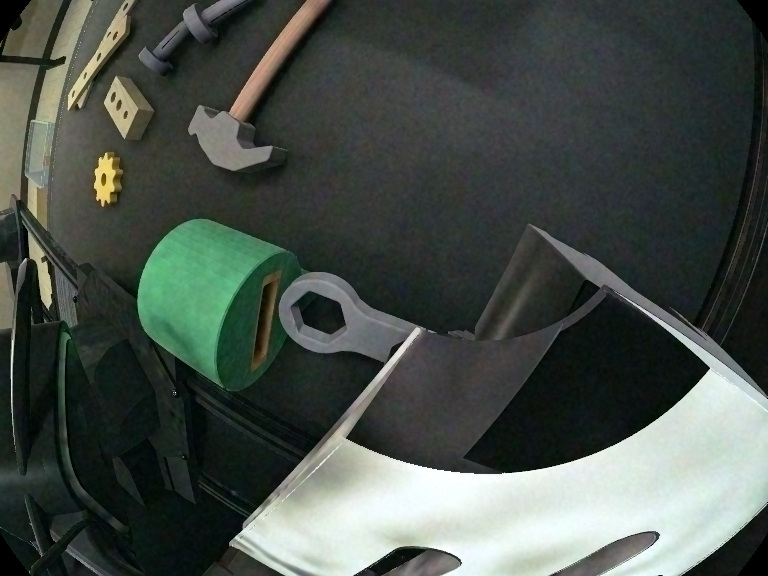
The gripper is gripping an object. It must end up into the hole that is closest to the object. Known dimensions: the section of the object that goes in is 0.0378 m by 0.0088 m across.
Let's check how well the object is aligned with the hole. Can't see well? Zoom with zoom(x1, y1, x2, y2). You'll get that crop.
zoom(240, 180, 440, 380)
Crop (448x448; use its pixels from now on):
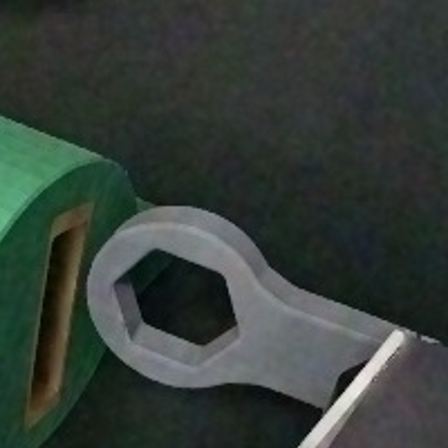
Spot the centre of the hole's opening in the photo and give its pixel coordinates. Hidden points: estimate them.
(55, 322)
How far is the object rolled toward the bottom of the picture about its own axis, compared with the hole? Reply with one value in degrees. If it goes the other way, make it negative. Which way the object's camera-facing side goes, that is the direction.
6.9
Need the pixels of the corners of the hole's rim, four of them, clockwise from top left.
(53, 236), (87, 220), (58, 390), (28, 416)
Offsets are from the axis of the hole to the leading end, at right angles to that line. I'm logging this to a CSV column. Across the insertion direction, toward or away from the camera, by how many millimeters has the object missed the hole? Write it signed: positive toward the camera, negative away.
-3.2
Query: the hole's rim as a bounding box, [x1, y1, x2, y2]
[28, 220, 87, 416]
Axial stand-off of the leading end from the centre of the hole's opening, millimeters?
1.7 mm
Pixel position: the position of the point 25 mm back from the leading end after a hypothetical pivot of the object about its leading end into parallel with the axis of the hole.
(204, 316)
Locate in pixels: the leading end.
(94, 268)
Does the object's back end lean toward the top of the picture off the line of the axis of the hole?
yes
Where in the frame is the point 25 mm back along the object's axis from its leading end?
(209, 313)
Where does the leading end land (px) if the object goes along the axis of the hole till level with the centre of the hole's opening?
(87, 265)
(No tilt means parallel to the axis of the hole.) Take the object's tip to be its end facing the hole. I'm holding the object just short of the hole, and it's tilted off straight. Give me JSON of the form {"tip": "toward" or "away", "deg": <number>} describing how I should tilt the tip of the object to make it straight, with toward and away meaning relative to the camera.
{"tip": "away", "deg": 9.2}
